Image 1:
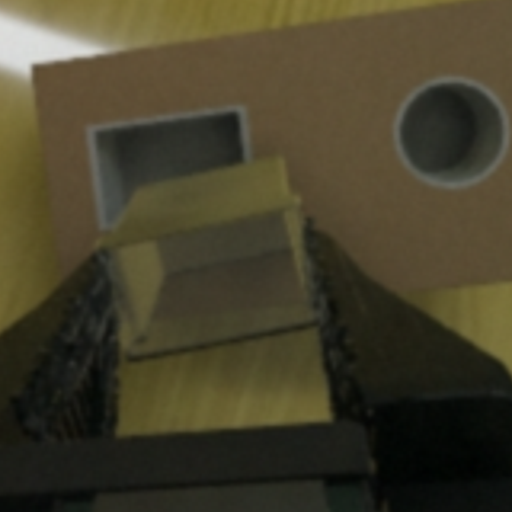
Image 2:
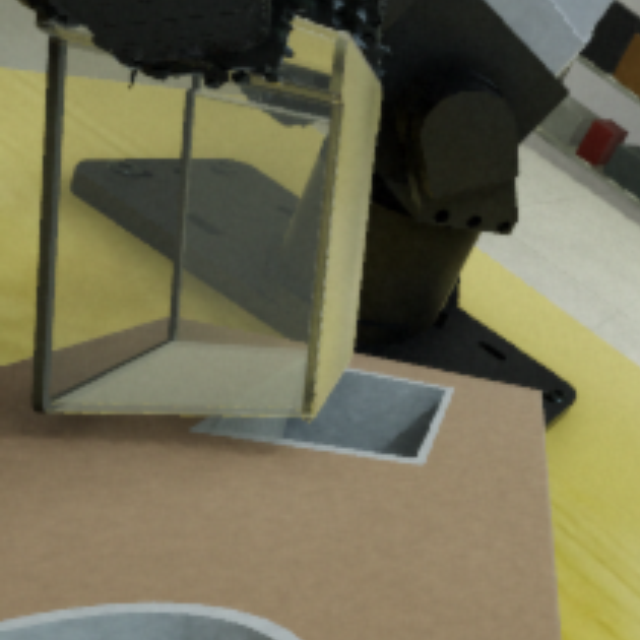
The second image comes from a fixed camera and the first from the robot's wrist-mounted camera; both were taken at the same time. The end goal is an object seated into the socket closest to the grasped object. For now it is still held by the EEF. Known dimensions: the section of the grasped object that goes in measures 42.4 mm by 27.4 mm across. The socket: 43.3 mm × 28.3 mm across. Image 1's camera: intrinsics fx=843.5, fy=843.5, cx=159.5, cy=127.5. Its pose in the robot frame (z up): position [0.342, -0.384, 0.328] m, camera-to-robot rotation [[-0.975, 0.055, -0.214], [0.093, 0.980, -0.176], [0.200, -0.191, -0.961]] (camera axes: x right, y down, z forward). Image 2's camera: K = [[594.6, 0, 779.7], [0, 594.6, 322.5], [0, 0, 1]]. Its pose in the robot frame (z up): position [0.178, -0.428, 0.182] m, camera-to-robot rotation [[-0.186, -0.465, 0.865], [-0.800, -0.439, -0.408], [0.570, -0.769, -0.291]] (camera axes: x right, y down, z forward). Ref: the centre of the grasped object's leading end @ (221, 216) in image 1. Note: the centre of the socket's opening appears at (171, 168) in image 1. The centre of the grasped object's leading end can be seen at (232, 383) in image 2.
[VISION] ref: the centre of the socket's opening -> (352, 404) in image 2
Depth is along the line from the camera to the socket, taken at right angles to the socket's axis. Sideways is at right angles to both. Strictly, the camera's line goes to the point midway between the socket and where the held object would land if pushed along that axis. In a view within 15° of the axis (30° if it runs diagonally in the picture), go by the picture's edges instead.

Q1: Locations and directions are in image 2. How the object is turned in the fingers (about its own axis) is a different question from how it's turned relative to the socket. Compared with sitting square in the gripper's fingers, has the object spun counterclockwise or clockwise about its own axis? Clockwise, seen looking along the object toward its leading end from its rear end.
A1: Counterclockwise

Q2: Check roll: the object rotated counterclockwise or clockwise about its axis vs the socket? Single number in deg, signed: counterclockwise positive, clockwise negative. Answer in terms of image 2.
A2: 5.7

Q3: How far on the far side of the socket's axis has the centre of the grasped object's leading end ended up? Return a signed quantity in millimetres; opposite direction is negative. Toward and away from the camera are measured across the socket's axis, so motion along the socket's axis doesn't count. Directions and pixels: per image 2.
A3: -9.6

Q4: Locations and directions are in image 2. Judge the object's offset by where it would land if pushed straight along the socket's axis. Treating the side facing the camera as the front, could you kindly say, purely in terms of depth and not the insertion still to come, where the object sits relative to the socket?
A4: In front of it

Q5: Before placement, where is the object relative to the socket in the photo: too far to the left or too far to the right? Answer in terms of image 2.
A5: It's too far to the left.

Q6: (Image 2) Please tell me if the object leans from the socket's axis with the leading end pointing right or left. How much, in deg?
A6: Right, 7.9°

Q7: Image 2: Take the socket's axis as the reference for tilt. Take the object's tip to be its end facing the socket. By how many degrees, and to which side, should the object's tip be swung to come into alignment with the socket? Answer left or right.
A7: 7.9 degrees, left
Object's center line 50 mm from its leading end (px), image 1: (211, 276)
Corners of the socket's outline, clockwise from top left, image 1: (93, 130), (238, 111), (251, 207), (106, 224)
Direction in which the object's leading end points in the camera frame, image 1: [0.12, -0.17, 0.98]
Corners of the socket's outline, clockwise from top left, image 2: (206, 428), (303, 362), (446, 389), (416, 458)
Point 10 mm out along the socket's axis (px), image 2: (366, 356)
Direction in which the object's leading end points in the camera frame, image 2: [-0.18, 0.98, 0.11]
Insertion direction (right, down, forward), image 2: [-0.31, 0.95, 0.05]
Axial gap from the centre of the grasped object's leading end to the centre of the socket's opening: 4.7 mm
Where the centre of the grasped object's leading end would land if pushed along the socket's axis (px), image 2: (224, 410)
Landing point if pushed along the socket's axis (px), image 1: (222, 213)

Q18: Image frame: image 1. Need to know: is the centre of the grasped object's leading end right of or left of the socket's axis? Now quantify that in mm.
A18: Right, 15.0 mm

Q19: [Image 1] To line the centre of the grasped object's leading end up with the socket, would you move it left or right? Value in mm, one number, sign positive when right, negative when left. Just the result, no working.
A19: -15.0
